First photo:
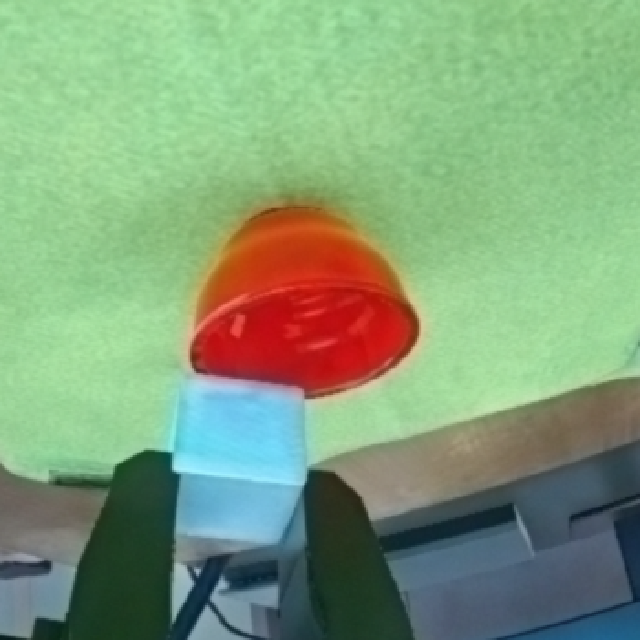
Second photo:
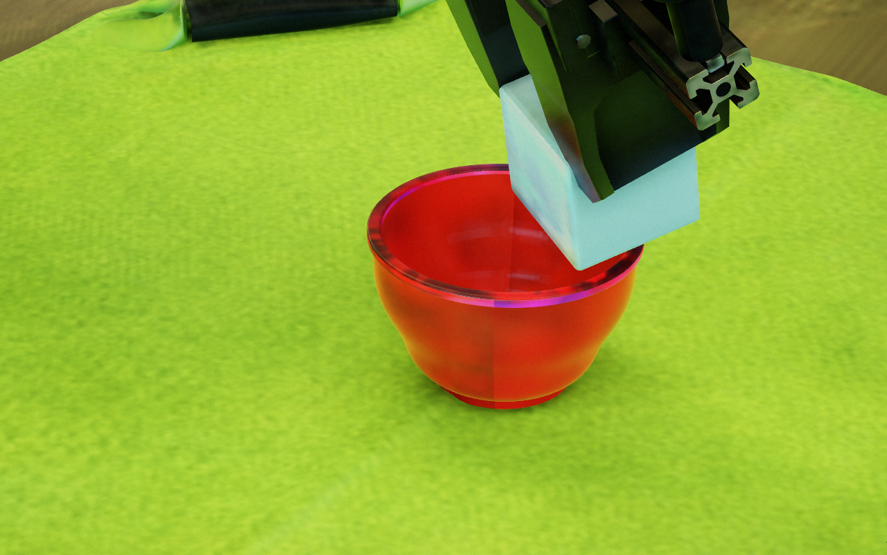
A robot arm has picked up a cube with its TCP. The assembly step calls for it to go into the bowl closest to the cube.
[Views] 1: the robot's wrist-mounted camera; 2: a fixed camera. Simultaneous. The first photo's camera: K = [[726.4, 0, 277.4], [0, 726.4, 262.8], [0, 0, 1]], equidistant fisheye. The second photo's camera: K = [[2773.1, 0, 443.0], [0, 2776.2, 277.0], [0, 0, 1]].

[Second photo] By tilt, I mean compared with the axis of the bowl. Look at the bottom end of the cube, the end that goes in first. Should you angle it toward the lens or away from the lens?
toward

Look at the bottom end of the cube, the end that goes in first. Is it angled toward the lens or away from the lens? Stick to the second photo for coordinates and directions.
away

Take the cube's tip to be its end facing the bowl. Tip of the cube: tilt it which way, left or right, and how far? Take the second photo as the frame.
7° to the left

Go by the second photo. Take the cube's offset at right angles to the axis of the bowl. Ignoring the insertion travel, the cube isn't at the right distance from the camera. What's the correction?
Move it farther from the camera.

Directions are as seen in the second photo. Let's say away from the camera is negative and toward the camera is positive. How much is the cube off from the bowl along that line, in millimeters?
+7 mm

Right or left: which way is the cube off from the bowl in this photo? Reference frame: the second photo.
It's off to the right.

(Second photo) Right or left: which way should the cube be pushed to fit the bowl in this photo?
It should be pushed to the left.

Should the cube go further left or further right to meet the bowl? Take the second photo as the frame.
left
